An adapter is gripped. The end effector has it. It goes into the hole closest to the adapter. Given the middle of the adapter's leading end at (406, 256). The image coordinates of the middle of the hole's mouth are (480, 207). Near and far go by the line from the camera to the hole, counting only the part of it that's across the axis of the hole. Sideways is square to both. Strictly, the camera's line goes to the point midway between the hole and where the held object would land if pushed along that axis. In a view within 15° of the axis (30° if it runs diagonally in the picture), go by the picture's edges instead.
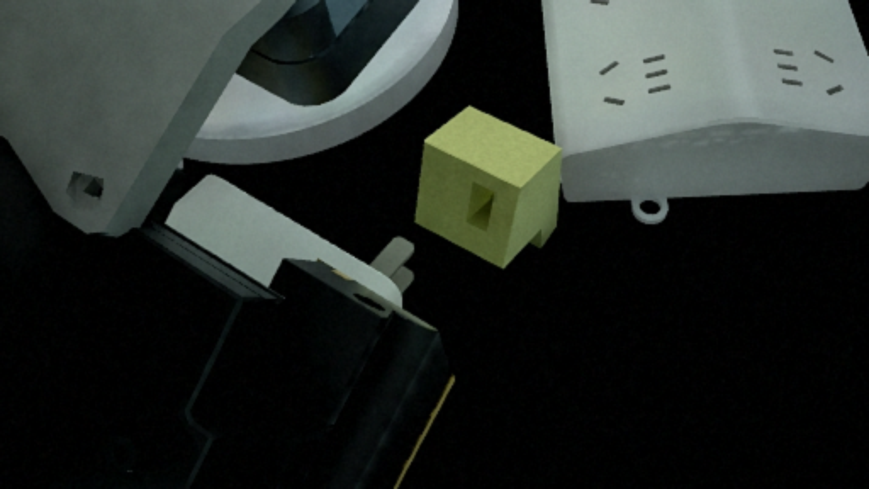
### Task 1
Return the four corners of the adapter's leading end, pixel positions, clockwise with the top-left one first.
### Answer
(397, 234), (416, 245), (416, 276), (397, 265)
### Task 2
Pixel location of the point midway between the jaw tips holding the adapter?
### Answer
(265, 304)
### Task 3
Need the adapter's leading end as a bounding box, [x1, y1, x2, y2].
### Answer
[397, 234, 416, 276]
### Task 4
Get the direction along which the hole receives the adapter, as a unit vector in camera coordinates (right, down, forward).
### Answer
[0.56, -0.51, 0.66]
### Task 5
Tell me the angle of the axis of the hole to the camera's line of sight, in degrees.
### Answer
45
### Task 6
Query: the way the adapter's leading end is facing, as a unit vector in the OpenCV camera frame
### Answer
[0.56, -0.65, 0.51]
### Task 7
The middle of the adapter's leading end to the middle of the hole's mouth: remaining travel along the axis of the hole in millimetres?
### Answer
30.4 mm
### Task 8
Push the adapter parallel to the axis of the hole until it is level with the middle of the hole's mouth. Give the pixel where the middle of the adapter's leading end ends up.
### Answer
(467, 201)
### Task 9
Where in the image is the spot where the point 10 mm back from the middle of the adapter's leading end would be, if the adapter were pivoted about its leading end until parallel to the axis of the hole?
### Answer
(384, 276)
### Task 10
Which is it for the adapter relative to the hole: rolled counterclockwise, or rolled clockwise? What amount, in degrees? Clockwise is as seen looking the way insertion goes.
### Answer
3 deg clockwise
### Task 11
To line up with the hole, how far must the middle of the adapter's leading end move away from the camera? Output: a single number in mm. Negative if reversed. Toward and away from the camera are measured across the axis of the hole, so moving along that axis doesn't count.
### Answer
-2.4
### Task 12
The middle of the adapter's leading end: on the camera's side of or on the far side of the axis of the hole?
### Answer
far side
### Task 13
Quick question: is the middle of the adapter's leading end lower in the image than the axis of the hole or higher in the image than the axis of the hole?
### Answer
higher
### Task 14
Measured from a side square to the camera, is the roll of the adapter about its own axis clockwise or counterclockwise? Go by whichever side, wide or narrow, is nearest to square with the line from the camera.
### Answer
counterclockwise
